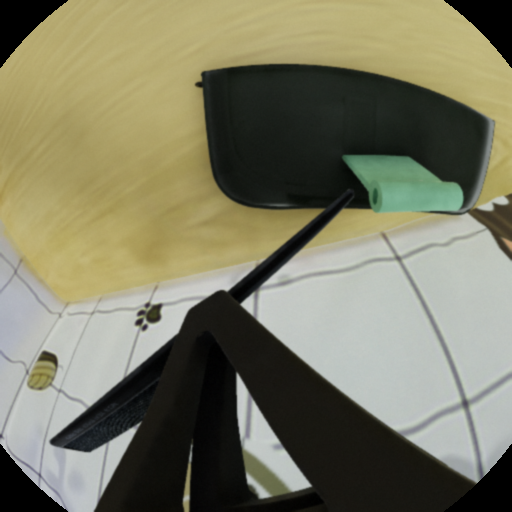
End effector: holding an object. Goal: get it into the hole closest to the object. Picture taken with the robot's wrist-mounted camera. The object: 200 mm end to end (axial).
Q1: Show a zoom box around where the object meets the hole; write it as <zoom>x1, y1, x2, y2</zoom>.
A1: <zoom>300, 140, 410, 250</zoom>
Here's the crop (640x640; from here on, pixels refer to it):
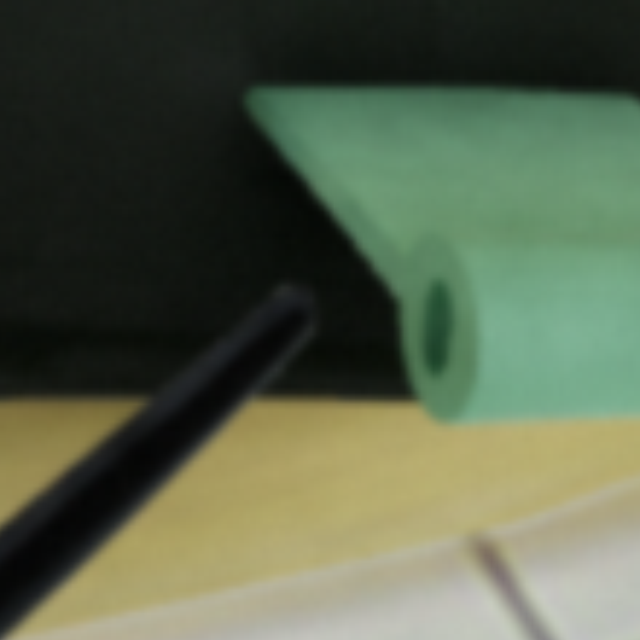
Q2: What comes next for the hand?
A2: Tilt the object's back end 29° toward the top of the picture and 26° further from the camera, pivoting on its leading end. Move the object 2 mm toward the bottom of the picture and 1 mm nearer to the camera. Then slide it straight in.
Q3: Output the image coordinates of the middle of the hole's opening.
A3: (437, 328)
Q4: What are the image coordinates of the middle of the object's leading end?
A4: (308, 301)
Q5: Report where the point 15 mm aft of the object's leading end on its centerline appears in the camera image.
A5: (174, 423)
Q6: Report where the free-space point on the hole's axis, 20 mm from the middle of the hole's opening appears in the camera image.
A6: (165, 341)
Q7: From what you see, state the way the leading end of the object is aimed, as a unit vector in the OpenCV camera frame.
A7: [0.76, -0.64, 0.16]
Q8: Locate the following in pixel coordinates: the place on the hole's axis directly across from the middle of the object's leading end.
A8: (318, 332)
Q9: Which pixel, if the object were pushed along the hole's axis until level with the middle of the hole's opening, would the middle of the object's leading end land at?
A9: (426, 297)
